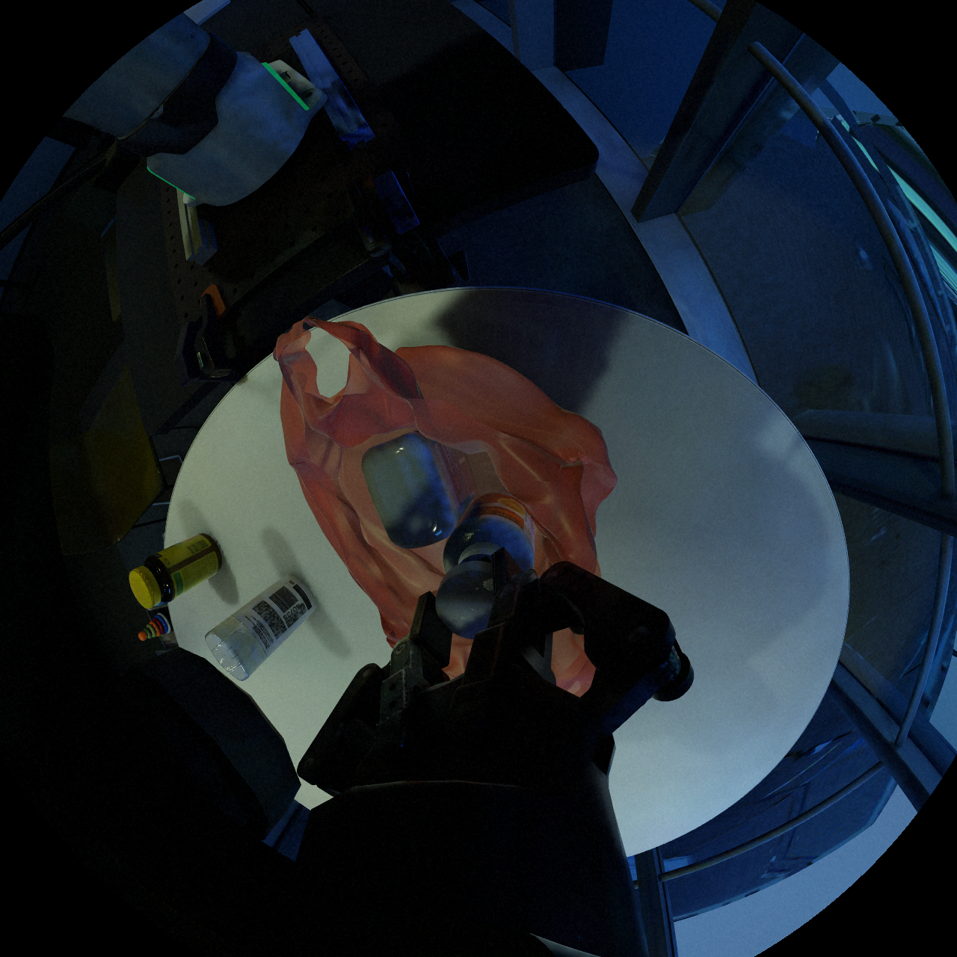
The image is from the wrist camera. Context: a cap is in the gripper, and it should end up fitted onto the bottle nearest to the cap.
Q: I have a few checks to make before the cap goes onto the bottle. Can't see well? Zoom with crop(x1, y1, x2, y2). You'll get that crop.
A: crop(430, 550, 540, 660)
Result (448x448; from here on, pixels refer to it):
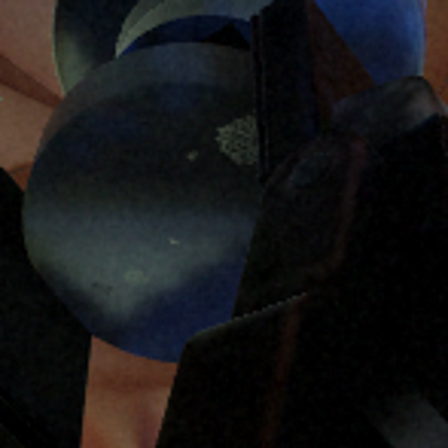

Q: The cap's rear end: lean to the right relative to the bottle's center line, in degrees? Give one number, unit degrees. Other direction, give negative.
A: 5

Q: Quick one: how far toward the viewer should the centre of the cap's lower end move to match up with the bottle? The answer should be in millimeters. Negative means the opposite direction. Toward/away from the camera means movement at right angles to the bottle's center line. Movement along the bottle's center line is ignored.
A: -0.1
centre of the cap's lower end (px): [193, 186]
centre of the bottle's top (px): [214, 120]
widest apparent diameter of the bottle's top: 234 px
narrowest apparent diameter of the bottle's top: 201 px
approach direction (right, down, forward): [0.14, -0.20, 0.97]
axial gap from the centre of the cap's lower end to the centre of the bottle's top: 18.4 mm
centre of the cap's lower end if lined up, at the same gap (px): [194, 187]
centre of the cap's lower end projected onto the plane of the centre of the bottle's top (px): [213, 119]
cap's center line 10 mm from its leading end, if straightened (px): [181, 227]
